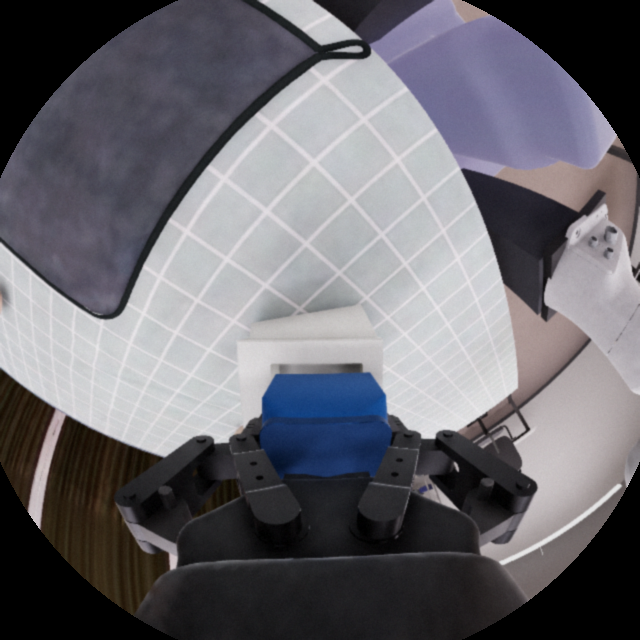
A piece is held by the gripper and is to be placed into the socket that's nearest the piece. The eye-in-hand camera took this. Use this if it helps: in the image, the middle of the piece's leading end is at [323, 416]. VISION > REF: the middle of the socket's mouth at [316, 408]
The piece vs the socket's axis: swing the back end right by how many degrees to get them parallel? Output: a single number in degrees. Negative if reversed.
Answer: -6
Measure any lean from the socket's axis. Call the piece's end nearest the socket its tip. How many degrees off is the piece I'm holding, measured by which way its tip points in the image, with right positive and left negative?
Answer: -6°
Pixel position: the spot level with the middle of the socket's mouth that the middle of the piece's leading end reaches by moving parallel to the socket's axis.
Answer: [324, 411]
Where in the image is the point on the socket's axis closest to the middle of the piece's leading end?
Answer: [315, 412]
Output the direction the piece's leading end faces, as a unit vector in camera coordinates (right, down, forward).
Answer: [0.00, -0.08, 1.00]
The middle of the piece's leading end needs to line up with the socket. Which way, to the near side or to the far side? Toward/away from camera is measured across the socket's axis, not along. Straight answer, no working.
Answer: Near side
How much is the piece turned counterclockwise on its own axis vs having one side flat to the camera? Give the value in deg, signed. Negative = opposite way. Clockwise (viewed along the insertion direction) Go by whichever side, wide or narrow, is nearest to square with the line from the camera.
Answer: -1
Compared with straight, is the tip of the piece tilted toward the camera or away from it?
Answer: The tip is tilted 4° toward the camera.
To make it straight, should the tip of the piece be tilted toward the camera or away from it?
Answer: The tip should be tilted 4° away from the camera.
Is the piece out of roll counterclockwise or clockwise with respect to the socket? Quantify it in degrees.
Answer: Clockwise, 1°
